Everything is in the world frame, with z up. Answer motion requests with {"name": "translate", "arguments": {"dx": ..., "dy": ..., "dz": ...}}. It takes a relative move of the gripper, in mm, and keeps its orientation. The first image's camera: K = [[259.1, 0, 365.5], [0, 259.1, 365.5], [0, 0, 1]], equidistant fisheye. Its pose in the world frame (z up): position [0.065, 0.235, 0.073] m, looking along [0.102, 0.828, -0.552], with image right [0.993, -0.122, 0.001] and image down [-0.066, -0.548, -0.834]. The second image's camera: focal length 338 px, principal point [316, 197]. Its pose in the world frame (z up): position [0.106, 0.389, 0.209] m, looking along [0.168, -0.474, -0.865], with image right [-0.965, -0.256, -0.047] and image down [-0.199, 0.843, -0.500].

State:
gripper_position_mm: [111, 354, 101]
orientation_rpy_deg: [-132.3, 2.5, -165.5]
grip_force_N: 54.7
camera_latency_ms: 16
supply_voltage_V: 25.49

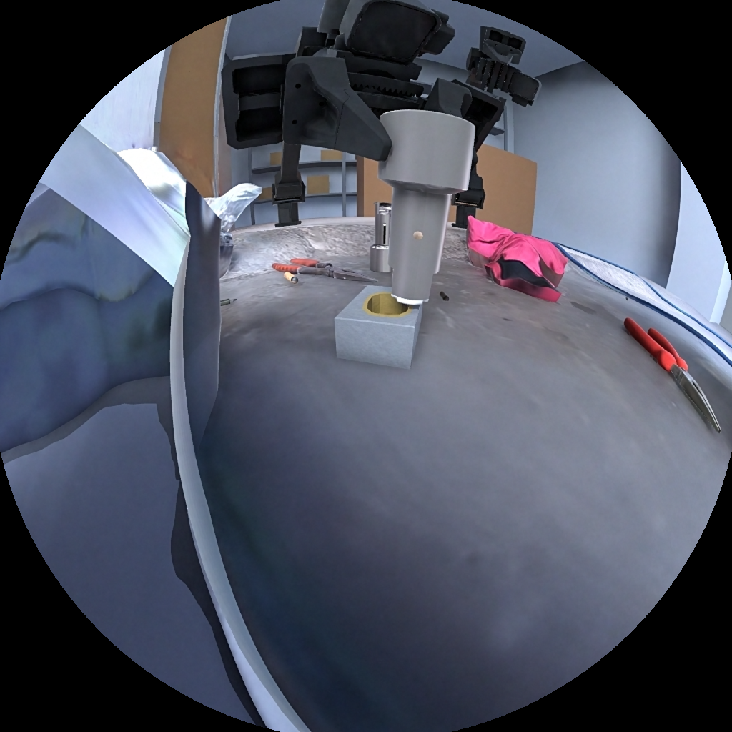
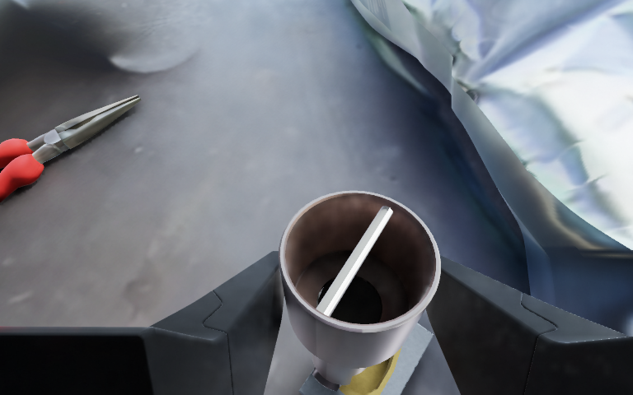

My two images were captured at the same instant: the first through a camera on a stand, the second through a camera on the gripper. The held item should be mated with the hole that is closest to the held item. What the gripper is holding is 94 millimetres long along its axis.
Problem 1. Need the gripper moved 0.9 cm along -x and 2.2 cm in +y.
{"name": "translate", "arguments": {"dx": -9, "dy": 22, "dz": 0}}
